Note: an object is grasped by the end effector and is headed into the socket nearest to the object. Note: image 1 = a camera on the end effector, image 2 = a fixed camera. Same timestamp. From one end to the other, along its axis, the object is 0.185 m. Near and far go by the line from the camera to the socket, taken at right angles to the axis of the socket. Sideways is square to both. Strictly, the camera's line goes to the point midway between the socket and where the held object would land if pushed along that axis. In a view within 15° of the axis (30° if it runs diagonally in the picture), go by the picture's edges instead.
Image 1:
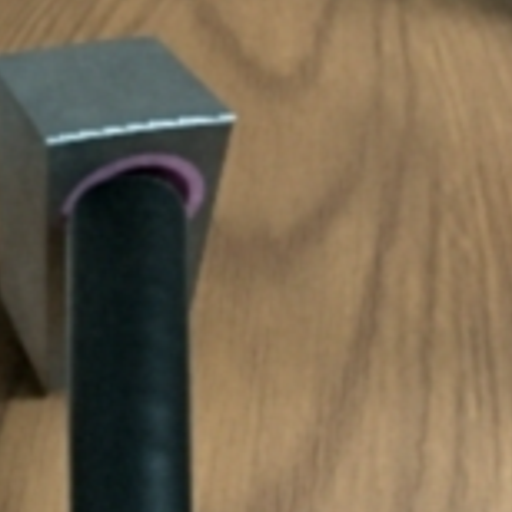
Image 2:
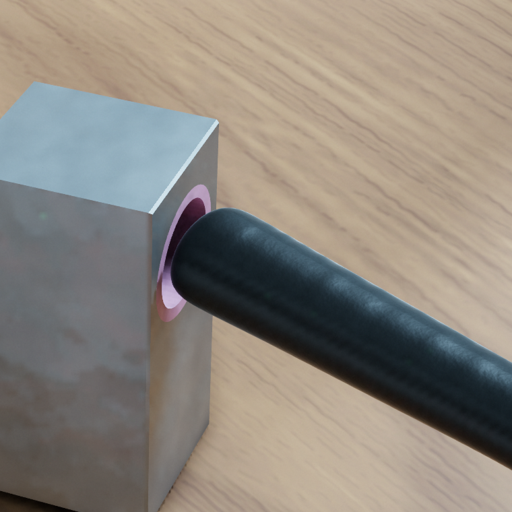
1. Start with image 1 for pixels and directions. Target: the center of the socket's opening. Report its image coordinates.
[133, 205]
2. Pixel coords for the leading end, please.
[129, 202]
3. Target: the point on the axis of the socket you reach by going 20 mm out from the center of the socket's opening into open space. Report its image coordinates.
[180, 274]
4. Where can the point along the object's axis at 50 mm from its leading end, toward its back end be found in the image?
[128, 429]
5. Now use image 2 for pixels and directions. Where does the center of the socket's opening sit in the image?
[184, 252]
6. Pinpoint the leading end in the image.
[198, 246]
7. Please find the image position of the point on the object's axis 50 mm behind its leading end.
[434, 374]
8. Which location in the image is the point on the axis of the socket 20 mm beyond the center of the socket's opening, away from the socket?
[294, 278]
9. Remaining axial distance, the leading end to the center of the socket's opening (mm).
3 mm
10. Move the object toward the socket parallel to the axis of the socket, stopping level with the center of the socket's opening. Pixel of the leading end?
[179, 241]
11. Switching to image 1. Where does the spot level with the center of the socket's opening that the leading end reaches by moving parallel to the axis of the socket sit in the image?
[121, 191]
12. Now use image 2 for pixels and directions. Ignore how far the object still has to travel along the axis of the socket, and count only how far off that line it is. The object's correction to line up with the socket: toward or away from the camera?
Away
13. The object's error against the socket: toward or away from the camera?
Toward
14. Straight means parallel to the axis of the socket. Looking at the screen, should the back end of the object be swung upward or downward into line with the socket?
upward
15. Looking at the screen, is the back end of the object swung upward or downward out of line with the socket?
downward
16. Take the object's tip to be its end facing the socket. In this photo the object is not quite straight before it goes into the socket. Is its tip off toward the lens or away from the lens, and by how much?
Away from the lens, 18°
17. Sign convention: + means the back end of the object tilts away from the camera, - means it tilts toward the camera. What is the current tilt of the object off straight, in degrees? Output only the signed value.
-18
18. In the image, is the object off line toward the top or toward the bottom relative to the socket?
Toward the top
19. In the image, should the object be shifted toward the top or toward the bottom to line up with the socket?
Toward the bottom
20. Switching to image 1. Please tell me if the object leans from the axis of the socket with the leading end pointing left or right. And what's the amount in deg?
Right, 19 degrees
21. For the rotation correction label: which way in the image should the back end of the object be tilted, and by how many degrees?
Right, 19°
